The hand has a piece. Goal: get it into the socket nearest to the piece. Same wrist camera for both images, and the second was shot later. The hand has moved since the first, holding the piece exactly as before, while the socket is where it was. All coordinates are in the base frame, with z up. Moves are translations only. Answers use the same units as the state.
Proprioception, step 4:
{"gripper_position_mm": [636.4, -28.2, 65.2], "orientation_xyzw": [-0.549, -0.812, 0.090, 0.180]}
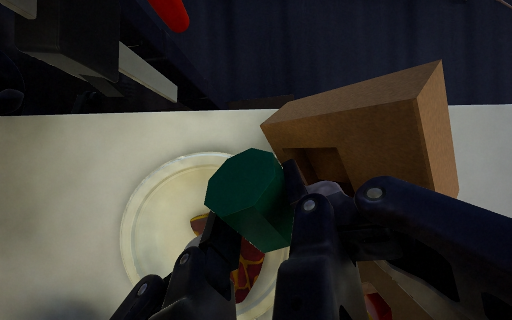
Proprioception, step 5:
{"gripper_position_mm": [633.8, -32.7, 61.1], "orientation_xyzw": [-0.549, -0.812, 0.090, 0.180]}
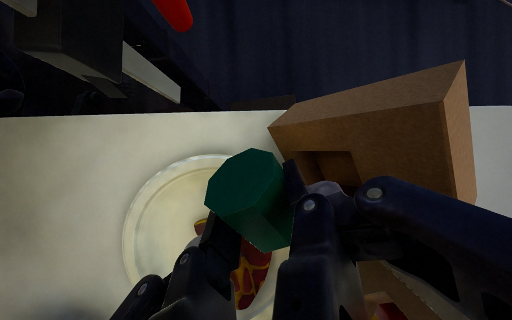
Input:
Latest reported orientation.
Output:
[-0.549, -0.812, 0.090, 0.180]
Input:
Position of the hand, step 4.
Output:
[636.4, -28.2, 65.2]
